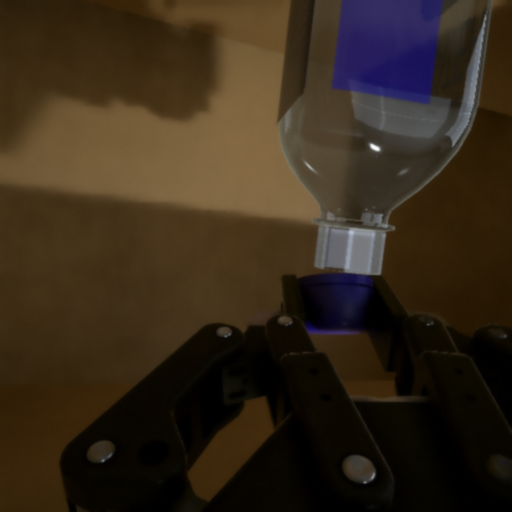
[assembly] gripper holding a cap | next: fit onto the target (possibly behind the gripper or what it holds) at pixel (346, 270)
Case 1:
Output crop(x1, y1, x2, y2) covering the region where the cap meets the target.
crop(240, 190, 400, 350)
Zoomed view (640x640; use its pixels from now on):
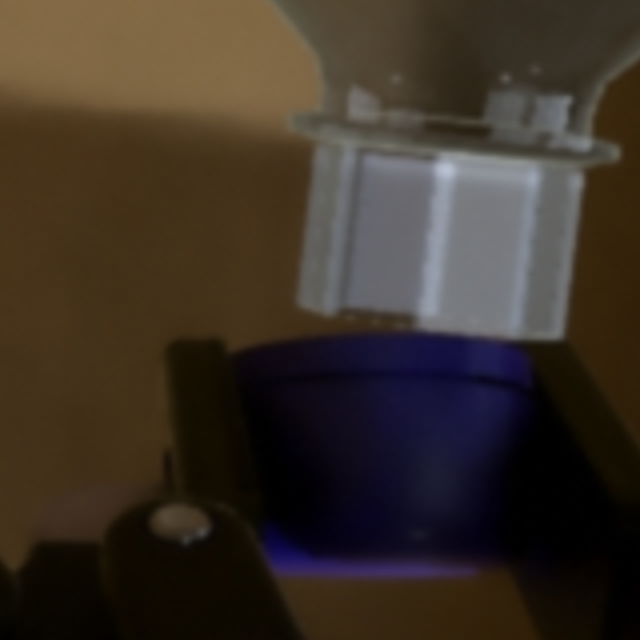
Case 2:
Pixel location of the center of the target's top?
(426, 321)
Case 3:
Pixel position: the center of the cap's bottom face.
(370, 365)
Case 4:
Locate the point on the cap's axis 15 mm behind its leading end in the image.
(375, 516)
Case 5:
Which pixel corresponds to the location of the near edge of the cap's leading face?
(363, 332)
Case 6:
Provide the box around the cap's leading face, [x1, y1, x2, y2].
[215, 332, 530, 392]
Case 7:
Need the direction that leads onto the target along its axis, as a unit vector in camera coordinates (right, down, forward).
[0.11, -0.99, -0.05]
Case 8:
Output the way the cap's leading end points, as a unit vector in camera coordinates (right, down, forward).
[0.01, -0.97, 0.25]
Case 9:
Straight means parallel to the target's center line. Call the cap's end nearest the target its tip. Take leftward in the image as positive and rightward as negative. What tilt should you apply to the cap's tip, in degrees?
-9°
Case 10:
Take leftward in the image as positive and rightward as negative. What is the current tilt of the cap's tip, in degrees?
9°
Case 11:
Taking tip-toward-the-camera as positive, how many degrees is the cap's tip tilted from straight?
-16 degrees
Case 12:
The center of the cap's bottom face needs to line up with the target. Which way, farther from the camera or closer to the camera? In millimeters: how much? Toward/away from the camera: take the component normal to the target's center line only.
Hard to tell from this view: probably between 22.0 mm closer and 4.0 mm farther. A closer look or another angle would help.
